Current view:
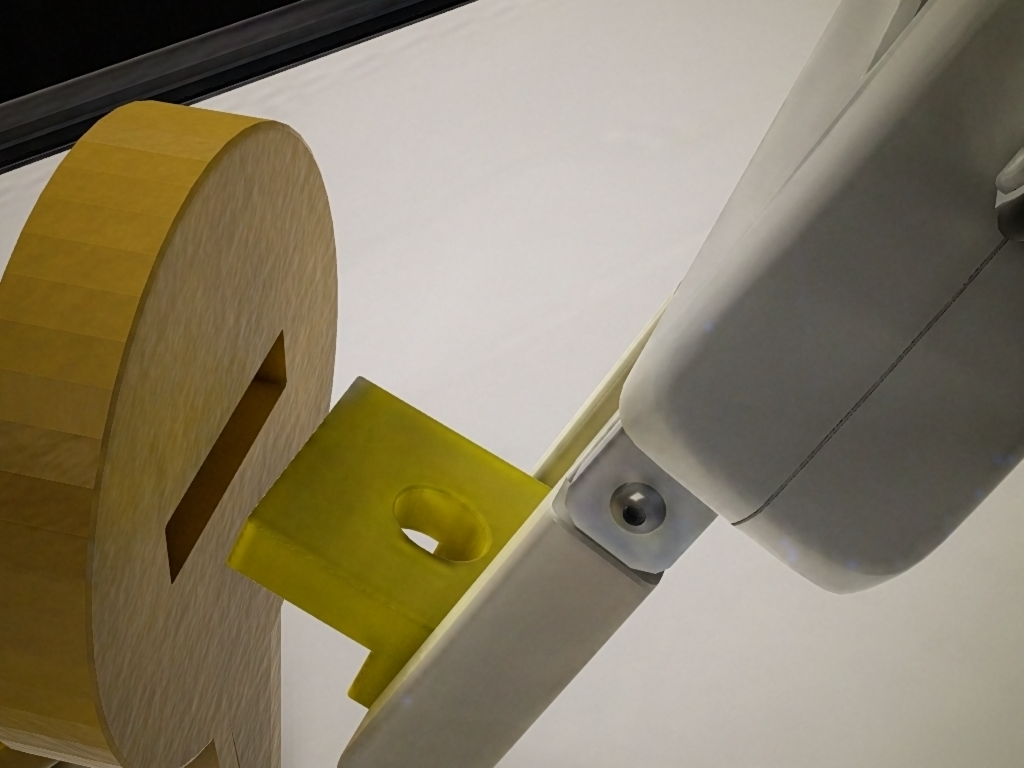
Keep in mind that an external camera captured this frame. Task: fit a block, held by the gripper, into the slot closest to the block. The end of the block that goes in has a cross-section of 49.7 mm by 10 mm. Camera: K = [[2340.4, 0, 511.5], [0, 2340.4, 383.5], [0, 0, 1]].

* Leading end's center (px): [294, 464]
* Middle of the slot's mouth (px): [229, 451]
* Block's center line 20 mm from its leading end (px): [401, 527]
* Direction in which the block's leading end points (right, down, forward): [-0.86, -0.51, 0.03]
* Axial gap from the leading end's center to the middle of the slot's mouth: 11 mm
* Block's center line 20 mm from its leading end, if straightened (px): [412, 487]
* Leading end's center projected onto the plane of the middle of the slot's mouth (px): [230, 451]
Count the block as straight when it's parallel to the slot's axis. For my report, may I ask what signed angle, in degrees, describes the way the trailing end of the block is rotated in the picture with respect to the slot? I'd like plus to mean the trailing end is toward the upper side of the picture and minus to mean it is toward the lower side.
-19°
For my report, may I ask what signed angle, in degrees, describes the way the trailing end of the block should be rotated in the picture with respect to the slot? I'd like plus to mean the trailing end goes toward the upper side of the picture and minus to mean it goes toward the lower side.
+19°
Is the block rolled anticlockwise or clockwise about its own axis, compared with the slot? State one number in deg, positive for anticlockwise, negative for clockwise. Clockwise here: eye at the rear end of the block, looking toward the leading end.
-10
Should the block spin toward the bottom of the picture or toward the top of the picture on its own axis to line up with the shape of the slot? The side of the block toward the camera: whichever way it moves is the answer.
Down
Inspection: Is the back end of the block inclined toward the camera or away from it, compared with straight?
The back end is inclined 11° away from the camera.
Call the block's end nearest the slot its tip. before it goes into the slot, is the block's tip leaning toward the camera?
yes
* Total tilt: 22 deg
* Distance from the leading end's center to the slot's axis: 0 mm
